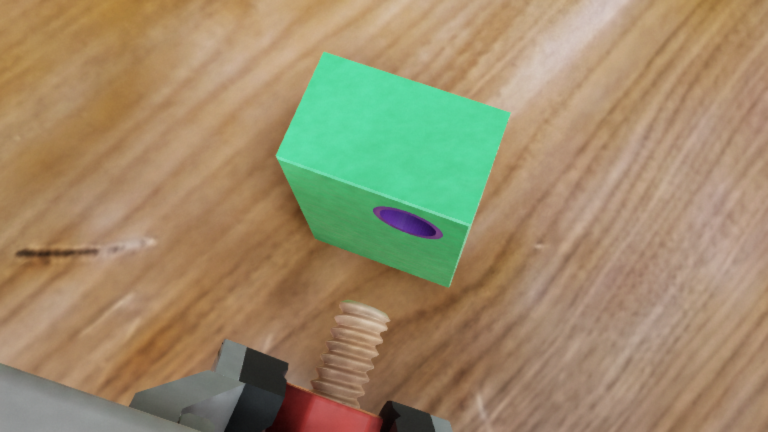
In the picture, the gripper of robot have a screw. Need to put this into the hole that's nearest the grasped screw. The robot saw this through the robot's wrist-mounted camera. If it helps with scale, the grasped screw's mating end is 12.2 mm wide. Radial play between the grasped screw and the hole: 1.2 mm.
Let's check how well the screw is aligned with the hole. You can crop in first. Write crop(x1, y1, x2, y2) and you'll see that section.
crop(170, 22, 580, 432)
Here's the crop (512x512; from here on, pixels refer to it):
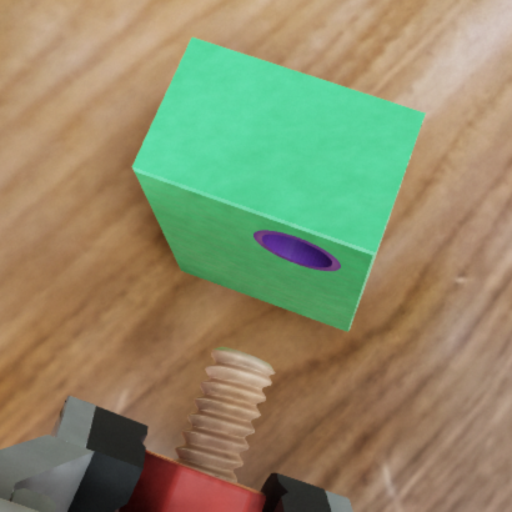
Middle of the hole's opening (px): [296, 251]
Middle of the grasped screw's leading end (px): [245, 356]
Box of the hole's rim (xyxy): [261, 234, 332, 267]
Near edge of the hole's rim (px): [300, 241]
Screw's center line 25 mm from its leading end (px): [196, 491]
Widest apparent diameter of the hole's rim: 75 px
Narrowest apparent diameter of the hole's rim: 21 px
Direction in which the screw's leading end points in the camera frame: [0.34, -0.91, 0.25]
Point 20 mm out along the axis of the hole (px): [259, 347]
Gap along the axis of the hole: 23 mm
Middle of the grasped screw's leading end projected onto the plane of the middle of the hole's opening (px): [289, 242]
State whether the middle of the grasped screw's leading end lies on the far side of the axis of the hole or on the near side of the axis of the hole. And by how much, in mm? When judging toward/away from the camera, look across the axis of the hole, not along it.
Near side, 4 mm
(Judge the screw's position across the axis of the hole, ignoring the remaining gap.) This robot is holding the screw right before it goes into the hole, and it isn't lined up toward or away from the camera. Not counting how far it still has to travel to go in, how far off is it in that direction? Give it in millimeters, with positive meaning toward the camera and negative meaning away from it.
+4 mm
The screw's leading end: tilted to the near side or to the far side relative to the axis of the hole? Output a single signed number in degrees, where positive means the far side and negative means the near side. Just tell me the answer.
-1
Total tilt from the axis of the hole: 2°
